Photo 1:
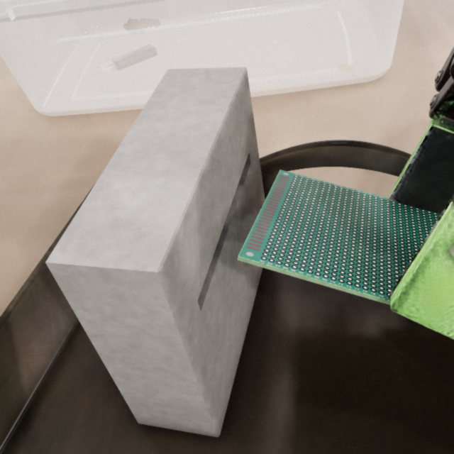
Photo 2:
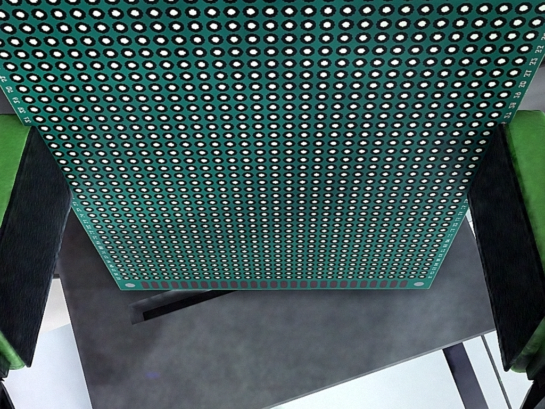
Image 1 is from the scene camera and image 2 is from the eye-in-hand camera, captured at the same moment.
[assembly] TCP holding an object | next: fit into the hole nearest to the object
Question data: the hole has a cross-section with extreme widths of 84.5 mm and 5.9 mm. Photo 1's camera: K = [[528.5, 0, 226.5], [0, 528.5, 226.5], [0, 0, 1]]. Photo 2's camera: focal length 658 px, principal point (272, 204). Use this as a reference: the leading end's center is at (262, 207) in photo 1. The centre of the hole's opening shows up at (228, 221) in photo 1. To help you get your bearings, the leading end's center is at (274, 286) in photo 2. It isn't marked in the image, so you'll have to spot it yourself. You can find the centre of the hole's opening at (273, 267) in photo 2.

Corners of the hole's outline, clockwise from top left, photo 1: (249, 152), (250, 162), (200, 311), (197, 301)
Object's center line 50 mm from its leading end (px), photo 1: (391, 243)
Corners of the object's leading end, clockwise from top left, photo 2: (121, 284), (428, 283), (428, 288), (120, 290)
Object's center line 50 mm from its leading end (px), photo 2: (269, 188)
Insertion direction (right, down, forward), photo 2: [0.00, 0.25, 0.97]
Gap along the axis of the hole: 14 mm
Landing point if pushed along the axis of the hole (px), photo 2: (274, 293)
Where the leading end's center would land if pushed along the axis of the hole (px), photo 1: (226, 205)
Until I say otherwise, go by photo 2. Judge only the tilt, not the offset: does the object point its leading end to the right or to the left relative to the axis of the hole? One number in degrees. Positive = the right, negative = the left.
1
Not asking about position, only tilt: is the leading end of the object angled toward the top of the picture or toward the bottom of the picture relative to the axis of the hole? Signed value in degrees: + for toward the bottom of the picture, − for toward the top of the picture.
15
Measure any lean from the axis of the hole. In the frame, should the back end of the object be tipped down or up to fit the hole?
down
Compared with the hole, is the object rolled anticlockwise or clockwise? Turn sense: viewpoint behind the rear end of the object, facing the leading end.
Clockwise
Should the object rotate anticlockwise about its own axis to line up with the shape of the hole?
Yes
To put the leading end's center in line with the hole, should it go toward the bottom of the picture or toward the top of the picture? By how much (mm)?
Up, 7 mm
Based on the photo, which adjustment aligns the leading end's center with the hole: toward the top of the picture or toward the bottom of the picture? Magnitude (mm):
Up, 7 mm
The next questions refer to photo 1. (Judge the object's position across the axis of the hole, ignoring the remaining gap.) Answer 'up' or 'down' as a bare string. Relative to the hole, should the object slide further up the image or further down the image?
down
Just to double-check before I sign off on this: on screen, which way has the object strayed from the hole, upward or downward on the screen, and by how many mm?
Upward, 6 mm
